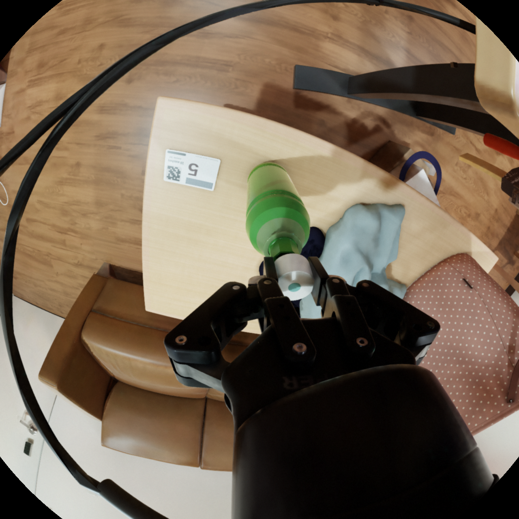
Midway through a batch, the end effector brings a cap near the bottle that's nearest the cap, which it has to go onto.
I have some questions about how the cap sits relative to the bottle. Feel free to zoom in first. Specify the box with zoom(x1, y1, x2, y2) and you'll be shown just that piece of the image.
zoom(230, 210, 330, 310)
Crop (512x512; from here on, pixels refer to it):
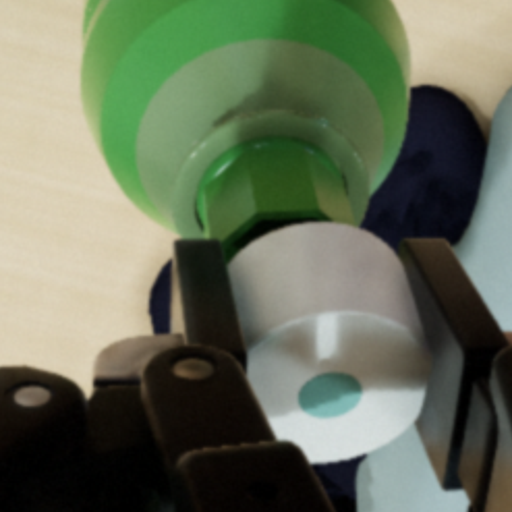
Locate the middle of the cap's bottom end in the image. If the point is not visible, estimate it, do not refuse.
(309, 298)
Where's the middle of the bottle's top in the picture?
(285, 271)
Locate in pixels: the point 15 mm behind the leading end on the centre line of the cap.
(324, 367)
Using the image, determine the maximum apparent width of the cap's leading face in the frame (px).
196 px
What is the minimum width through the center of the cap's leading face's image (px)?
146 px
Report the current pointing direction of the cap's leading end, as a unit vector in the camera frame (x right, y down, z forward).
[-0.04, -0.62, 0.78]
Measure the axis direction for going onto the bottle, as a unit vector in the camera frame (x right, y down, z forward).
[-0.03, -0.62, 0.79]
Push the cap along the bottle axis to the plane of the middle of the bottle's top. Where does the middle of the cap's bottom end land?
(304, 275)
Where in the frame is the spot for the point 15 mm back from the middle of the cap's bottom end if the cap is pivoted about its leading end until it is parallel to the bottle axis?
(324, 366)
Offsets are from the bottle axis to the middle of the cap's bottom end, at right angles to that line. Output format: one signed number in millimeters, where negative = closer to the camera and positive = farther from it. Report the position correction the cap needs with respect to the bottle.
-1.6
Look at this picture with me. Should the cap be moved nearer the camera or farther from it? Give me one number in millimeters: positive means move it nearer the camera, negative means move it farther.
+1.6 mm
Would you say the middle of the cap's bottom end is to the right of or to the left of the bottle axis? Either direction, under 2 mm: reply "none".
right
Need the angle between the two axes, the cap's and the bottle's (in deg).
1°
